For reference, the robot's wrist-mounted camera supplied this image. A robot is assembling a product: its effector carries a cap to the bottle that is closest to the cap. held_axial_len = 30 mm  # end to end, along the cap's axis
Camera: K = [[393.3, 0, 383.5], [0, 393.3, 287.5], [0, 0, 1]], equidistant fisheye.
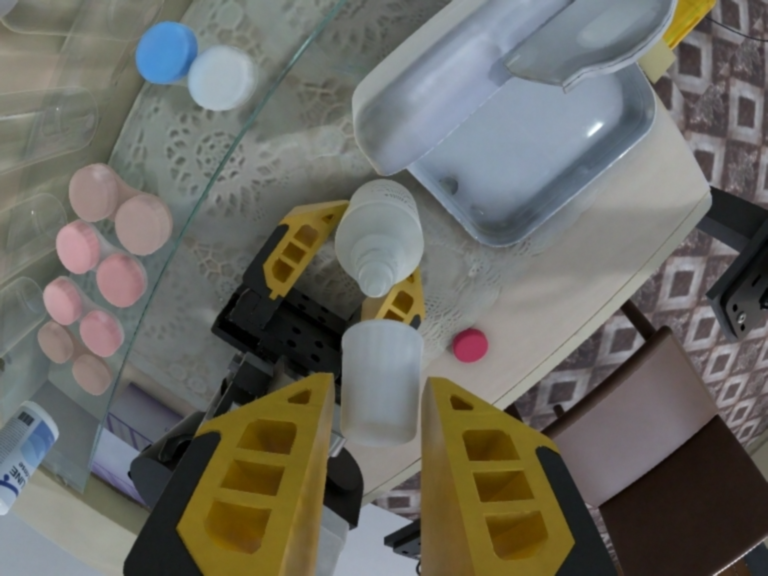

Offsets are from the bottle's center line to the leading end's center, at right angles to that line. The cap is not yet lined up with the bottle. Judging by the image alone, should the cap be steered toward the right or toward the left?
Toward the left

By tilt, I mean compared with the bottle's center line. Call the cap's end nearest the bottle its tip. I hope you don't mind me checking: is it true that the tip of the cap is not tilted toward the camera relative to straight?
No

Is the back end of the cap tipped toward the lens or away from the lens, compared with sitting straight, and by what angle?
Away from the lens, 22°

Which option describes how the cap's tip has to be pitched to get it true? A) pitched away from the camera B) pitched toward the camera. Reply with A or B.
A
